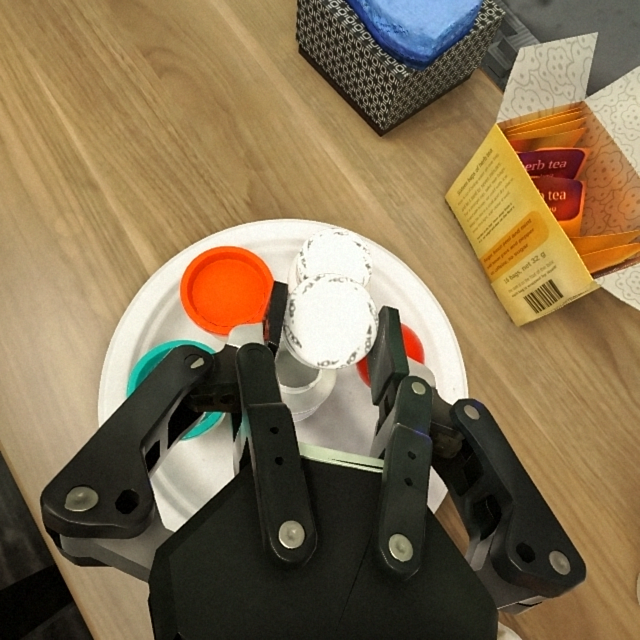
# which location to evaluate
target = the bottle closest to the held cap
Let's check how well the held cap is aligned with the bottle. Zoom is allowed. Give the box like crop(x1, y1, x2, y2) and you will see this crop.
crop(260, 220, 450, 410)
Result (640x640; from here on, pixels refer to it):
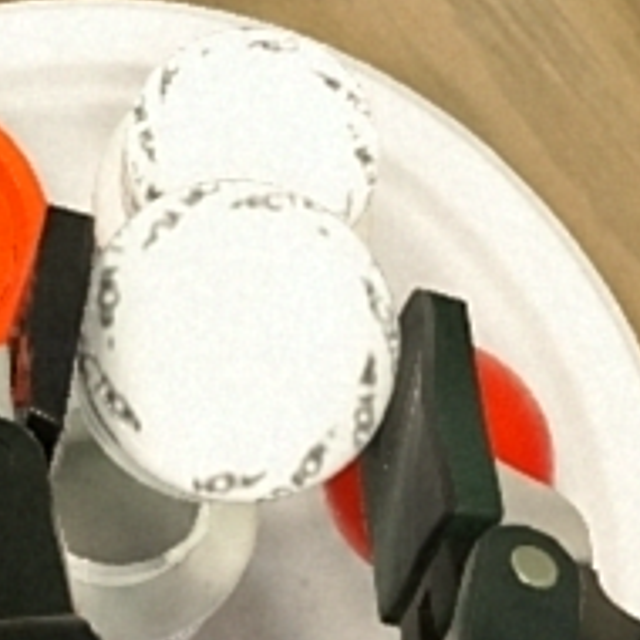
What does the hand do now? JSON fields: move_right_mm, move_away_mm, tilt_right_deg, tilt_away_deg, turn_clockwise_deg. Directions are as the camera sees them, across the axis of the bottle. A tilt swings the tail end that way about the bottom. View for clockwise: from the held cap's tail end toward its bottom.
{"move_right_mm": -7.1, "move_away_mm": -13.3, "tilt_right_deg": -7, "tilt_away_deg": 8, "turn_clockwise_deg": 0}
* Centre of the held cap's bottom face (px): (214, 356)
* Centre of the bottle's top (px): (119, 465)
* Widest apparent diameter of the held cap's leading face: 293 px
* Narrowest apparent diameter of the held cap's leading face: 282 px
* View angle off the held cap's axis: 13°
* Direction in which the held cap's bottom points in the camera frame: [-0.19, 0.13, 0.97]
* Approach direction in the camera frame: [-0.11, 0.30, 0.95]
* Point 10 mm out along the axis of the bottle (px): (124, 448)
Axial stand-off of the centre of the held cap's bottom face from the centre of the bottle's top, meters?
Unclear from nearly end-on: about 0.0060 to 0.0280 m. A side view would settle it.
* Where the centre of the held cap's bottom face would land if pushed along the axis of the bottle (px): (198, 395)
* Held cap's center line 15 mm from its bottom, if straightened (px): (230, 319)
